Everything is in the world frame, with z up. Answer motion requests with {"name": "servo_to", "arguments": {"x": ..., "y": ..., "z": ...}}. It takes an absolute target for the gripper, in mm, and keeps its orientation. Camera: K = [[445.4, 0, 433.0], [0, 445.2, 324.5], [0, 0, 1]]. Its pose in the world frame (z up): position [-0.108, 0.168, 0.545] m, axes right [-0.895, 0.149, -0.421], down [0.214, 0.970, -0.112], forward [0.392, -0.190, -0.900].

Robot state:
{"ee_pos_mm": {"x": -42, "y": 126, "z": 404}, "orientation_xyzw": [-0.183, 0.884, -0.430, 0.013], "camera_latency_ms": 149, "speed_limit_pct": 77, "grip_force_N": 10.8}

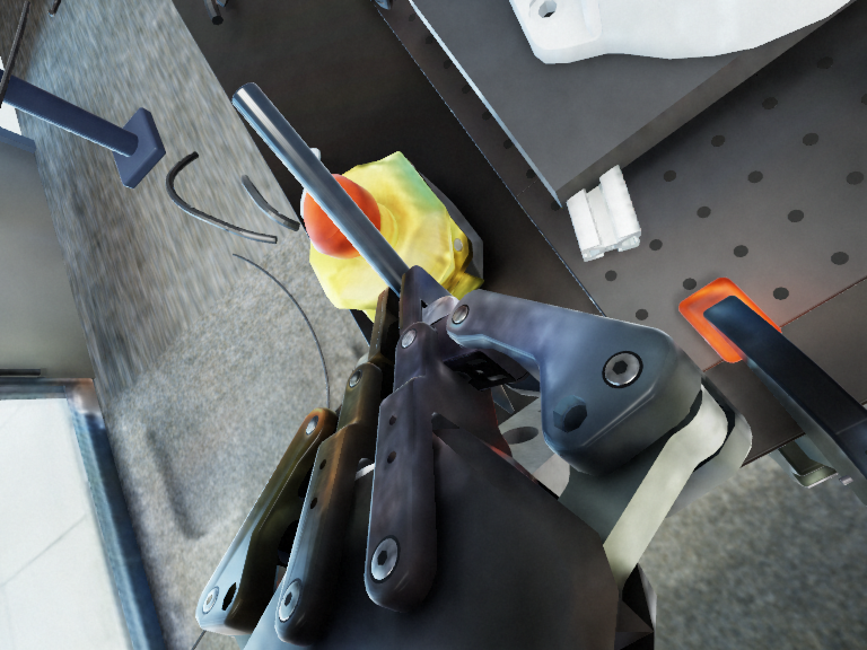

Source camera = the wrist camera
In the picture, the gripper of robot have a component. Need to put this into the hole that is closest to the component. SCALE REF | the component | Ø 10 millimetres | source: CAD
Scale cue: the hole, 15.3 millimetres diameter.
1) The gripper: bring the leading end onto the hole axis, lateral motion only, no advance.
{"name": "servo_to", "arguments": {"x": -42, "y": 126, "z": 404}}

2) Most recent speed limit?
77%
